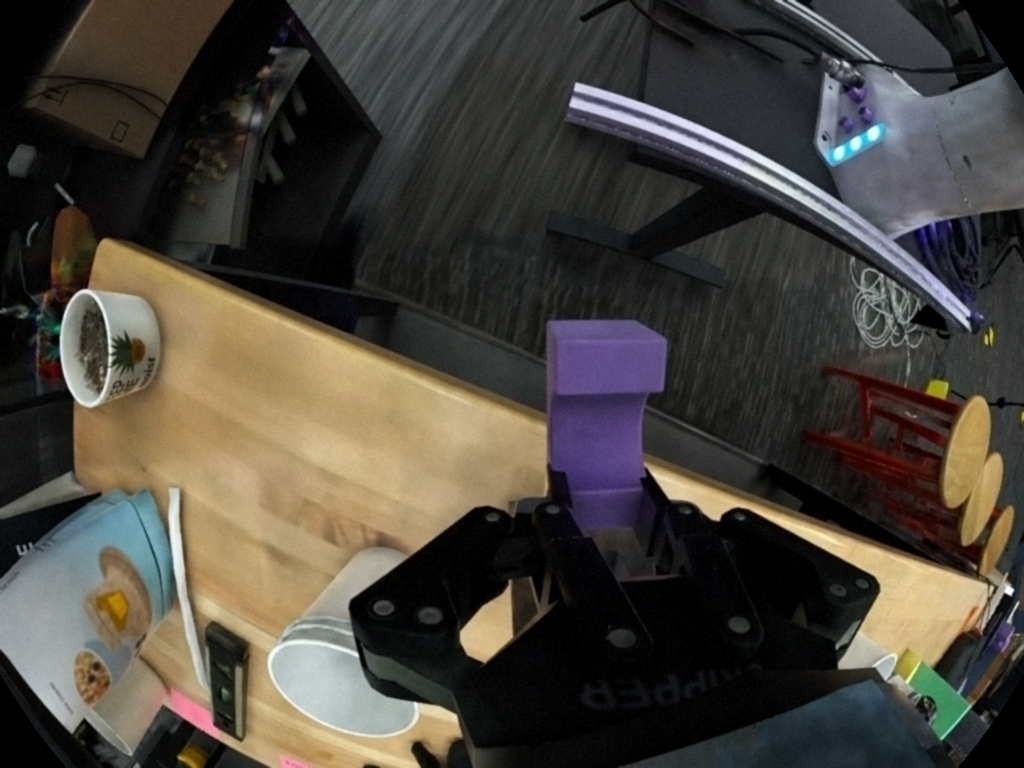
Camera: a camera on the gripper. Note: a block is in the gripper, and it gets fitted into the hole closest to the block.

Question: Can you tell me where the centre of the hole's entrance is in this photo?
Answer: (585, 578)

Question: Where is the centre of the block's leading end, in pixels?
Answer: (592, 502)

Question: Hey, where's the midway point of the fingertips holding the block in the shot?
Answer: (594, 485)

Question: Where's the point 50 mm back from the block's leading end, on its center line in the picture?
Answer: (599, 393)

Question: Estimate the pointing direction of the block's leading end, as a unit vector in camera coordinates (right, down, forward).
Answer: [0.03, 0.95, 0.31]

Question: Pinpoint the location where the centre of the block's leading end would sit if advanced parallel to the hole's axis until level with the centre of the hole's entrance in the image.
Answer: (588, 560)

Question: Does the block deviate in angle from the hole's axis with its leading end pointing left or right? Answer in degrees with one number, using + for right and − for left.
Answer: -1

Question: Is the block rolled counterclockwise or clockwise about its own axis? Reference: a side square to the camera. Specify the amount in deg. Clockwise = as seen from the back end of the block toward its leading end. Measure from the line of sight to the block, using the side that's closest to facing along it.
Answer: Counterclockwise, 12°

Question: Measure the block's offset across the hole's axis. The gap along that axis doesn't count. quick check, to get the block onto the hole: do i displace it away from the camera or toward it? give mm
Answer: toward the camera, 14.1 mm

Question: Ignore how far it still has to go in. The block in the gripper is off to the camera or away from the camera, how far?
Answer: Away from the camera, 14.1 mm.

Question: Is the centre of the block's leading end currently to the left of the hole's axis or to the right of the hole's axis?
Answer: Right

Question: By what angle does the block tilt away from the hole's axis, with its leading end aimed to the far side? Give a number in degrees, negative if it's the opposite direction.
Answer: +10
